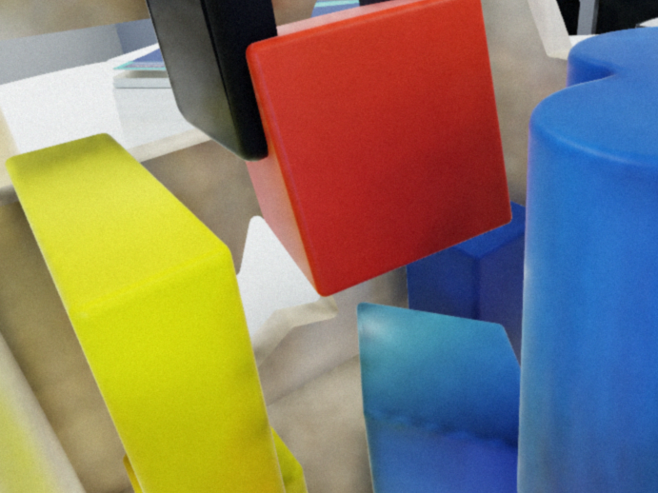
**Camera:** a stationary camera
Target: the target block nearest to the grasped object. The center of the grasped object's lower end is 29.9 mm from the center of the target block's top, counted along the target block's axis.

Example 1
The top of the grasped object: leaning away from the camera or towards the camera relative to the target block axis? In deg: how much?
Away, 3°
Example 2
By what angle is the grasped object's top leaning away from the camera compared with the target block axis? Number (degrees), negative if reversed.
3
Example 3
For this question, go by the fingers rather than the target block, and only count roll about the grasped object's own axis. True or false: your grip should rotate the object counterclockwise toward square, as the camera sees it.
True
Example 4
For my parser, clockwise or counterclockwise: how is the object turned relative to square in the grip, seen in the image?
clockwise
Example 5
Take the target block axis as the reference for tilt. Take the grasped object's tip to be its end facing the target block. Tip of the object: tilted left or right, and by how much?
Right by 7°
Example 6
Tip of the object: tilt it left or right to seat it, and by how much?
Left by 7°
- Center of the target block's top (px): (435, 363)
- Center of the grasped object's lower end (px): (377, 223)
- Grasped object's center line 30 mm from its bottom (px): (333, 24)
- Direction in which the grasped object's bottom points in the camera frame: [0.20, 0.88, 0.42]
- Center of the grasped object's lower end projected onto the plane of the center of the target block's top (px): (389, 365)
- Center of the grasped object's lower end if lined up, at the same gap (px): (430, 219)
